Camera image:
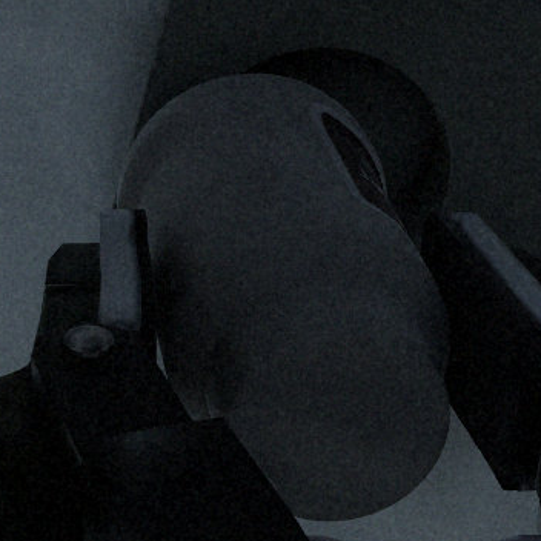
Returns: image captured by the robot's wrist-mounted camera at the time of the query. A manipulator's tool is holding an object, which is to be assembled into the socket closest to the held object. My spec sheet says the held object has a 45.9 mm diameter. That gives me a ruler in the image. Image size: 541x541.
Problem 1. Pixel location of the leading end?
(246, 197)
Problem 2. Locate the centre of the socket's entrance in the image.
(317, 170)
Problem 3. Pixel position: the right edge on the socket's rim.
(451, 159)
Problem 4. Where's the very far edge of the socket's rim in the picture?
(327, 284)
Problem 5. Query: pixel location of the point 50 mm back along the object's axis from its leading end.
(298, 339)
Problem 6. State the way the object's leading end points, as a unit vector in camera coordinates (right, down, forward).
[0.00, -0.30, 0.95]
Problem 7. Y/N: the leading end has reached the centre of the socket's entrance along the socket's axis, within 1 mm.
no
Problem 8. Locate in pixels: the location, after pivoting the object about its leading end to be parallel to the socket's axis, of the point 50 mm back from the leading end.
(250, 352)
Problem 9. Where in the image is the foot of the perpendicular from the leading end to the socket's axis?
(323, 200)
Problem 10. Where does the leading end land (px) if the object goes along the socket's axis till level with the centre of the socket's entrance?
(245, 168)
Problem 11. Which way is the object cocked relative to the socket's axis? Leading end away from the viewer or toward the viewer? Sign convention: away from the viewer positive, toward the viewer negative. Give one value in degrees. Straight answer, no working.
1
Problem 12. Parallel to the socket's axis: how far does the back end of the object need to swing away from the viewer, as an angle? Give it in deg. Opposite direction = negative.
1
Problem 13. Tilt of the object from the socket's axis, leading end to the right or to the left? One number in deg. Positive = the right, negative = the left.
-7
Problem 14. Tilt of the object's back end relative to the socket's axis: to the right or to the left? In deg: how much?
right, 7°
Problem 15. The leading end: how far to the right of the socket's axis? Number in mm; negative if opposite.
-13
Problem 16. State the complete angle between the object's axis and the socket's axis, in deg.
8°
